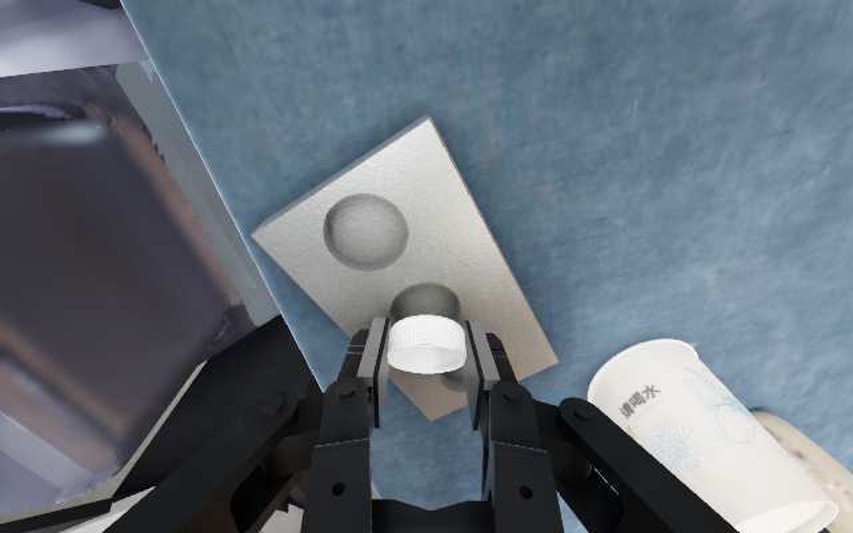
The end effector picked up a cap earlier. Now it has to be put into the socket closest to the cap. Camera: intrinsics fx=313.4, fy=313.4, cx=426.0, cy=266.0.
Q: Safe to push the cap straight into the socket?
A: No. Swing the cap's back end 8.5° to the right and 23.6° toward the viewer, pivoting on its leading end. Then guide it straight in.

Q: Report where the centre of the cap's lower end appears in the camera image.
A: [427, 330]

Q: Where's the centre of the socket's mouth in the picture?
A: [425, 313]

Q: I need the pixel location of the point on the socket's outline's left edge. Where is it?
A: [389, 318]

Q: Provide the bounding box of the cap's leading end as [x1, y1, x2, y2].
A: [391, 312, 463, 344]

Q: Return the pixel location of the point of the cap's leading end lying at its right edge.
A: [463, 329]

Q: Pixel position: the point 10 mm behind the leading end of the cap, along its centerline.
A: [426, 352]

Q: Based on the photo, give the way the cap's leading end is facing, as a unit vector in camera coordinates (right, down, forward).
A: [0.01, -0.80, 0.60]

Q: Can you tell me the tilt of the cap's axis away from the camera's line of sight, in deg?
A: 64.4°

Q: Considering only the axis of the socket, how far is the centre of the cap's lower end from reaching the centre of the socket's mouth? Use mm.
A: 12.2 mm

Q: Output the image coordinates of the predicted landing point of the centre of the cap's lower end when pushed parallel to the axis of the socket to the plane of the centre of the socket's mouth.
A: [424, 312]
